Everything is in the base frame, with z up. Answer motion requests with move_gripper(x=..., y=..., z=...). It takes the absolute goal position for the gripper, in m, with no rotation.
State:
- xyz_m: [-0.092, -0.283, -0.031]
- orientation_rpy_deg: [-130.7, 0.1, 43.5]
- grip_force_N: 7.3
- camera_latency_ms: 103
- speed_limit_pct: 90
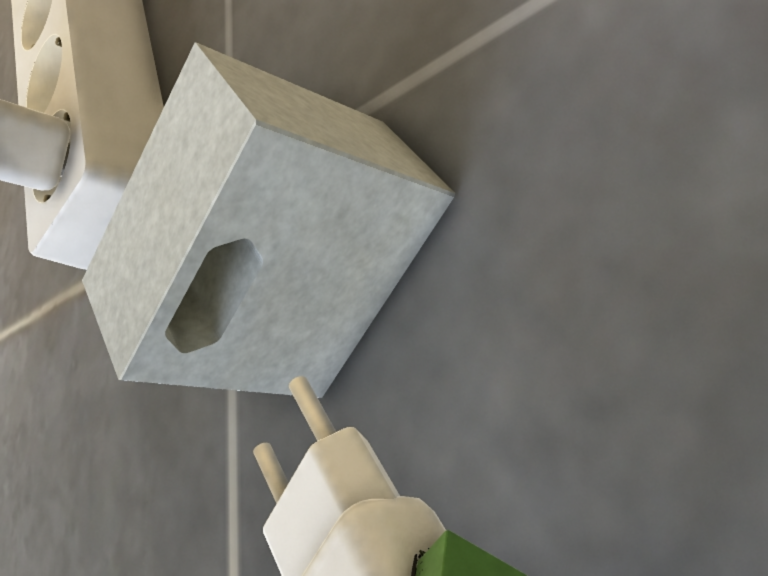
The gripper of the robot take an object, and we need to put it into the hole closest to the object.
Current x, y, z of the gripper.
[-0.092, -0.283, -0.031]
